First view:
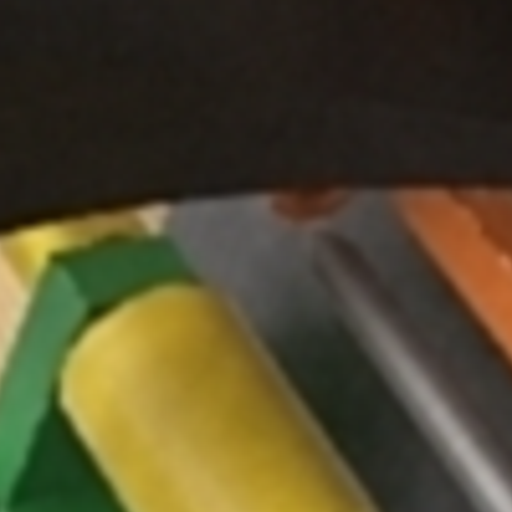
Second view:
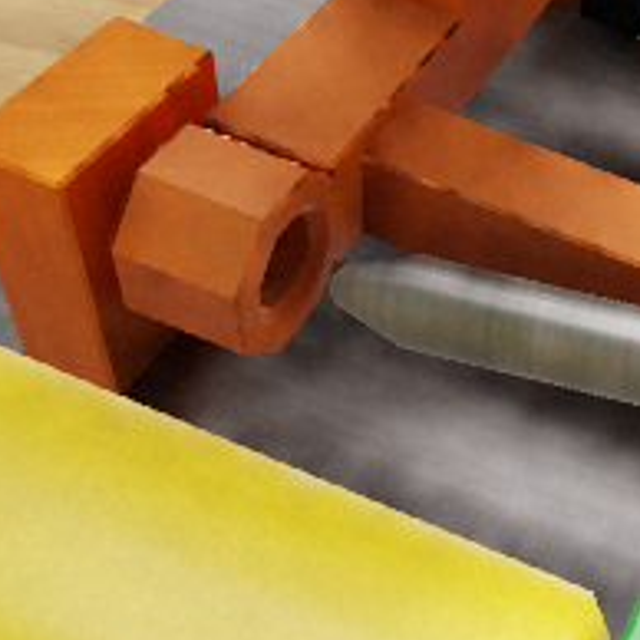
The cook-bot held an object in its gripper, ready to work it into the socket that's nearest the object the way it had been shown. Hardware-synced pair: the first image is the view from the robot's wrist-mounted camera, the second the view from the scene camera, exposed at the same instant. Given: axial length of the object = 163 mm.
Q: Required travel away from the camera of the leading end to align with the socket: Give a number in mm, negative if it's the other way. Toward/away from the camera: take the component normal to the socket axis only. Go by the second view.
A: 4.4

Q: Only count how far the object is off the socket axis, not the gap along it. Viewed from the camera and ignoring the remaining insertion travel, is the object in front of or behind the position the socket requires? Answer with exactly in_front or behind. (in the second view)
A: in_front

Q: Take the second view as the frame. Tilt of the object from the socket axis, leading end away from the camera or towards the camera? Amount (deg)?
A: Away, 1 degree

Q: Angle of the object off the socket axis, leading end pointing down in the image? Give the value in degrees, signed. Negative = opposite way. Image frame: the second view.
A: 8

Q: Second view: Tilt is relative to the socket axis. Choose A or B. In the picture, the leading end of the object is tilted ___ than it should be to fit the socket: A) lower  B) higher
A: A

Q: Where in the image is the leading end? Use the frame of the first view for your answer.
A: [316, 234]

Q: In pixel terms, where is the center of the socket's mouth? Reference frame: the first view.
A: [327, 182]

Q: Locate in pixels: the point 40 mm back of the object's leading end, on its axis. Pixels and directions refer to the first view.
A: [502, 489]

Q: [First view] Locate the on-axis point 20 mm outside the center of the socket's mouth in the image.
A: [422, 307]

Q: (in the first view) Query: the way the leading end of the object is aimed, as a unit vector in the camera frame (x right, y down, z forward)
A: [-0.57, -0.61, 0.55]

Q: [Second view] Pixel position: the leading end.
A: [337, 283]

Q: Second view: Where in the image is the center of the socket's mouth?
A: [294, 265]

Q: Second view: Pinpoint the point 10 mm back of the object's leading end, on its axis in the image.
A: [486, 318]

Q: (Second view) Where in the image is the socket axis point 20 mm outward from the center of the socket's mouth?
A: [564, 373]

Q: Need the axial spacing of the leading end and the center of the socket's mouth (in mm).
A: 4.9 mm

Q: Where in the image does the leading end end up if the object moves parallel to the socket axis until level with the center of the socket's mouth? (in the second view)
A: [268, 255]

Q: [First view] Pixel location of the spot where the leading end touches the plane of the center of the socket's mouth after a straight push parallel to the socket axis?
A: [294, 204]
